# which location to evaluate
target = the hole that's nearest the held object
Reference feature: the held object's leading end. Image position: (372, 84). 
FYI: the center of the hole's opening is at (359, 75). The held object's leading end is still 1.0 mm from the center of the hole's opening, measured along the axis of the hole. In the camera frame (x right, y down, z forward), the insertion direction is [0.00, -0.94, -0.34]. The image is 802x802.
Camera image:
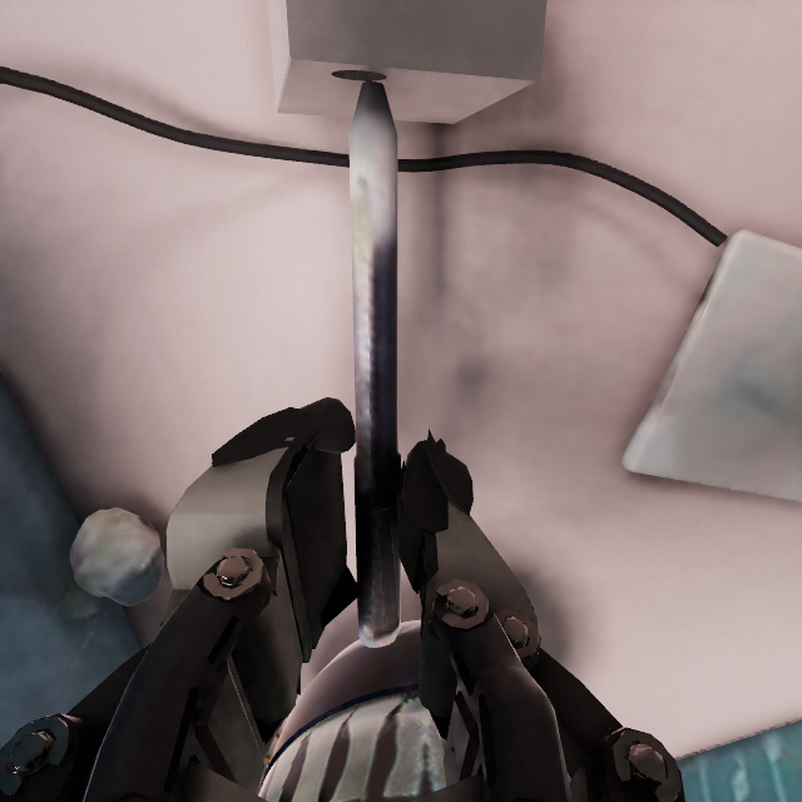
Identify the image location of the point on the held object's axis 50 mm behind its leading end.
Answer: (376, 318)
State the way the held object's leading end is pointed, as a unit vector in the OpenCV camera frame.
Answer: [0.00, -0.97, -0.23]
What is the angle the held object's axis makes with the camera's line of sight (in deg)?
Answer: 70.2 degrees
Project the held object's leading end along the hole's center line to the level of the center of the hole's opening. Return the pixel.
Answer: (372, 78)
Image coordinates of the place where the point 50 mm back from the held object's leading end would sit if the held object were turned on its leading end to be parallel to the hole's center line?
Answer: (377, 316)
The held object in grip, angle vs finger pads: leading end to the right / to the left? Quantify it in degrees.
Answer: Left, 1.1 degrees
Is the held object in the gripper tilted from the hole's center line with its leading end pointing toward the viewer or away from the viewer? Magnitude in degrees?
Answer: Away, 6.1 degrees
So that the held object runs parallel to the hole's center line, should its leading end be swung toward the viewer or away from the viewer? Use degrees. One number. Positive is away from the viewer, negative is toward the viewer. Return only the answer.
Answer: -6.1
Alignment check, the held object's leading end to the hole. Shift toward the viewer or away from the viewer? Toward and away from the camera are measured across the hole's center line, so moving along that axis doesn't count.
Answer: Toward
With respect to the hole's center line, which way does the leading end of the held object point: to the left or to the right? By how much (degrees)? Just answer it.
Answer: Right, 0.3 degrees
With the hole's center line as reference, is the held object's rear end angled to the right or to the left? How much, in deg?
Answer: Left, 0.3 degrees
